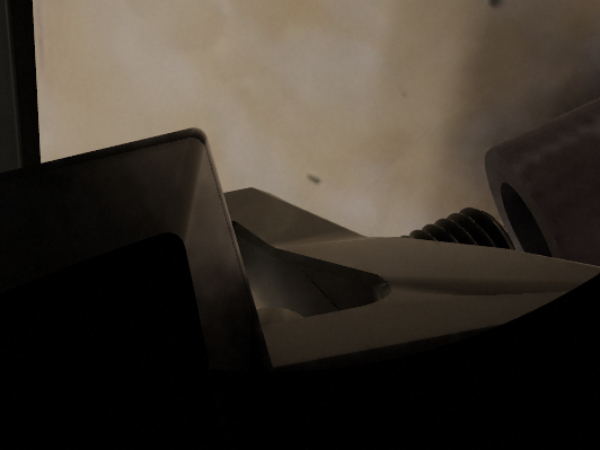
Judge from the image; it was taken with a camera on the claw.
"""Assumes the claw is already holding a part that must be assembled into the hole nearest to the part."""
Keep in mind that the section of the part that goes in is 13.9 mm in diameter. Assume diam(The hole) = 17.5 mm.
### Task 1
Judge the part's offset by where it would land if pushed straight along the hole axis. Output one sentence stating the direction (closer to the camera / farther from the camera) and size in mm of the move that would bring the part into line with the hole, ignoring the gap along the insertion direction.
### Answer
Move it 10.8 mm farther from the camera.
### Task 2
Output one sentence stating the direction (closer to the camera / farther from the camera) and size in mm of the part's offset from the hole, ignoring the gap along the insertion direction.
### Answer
The part is 10.8 mm closer to the camera.
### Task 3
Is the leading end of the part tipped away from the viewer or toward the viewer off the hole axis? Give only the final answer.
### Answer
away
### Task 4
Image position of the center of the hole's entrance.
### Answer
[528, 234]
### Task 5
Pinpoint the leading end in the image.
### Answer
[496, 247]
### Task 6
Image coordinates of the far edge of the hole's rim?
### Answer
[517, 239]
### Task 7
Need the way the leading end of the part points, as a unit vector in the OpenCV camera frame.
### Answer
[0.91, -0.38, 0.15]
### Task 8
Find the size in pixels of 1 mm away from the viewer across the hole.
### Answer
1.4
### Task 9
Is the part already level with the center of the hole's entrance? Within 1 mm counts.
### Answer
no
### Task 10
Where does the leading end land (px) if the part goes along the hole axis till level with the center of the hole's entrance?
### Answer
[542, 226]
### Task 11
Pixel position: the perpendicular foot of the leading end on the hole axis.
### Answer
[485, 253]
